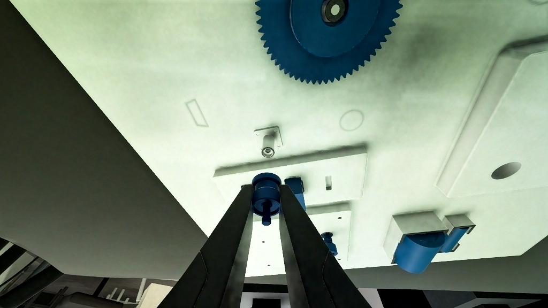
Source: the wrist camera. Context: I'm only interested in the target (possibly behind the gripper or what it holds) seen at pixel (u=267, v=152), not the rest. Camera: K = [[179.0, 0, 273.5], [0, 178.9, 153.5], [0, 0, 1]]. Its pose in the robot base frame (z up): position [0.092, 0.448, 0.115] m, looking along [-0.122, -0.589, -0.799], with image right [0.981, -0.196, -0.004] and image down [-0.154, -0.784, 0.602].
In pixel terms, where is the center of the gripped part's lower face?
x=266, y=182
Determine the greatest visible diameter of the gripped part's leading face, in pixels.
30 px
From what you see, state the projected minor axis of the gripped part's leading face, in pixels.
20 px
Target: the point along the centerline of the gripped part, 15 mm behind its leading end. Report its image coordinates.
x=266, y=207
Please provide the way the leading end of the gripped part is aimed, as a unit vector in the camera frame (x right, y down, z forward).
[-0.02, -0.61, 0.79]
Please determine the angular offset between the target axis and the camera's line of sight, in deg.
37°
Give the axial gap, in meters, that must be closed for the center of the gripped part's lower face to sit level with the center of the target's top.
0.0290 m
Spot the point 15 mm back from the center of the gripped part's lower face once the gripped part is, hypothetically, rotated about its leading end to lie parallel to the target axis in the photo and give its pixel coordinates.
x=265, y=207
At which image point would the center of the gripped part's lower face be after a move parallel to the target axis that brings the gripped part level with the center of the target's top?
x=268, y=148
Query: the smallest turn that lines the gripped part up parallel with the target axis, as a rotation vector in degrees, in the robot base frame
[-1, -1, 0]
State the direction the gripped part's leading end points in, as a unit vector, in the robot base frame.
[-0.02, 0.01, -1.00]
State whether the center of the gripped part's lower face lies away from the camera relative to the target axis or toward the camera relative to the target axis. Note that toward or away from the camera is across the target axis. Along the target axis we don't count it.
toward
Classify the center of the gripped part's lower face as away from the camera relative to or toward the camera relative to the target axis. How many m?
toward, 0.0034 m
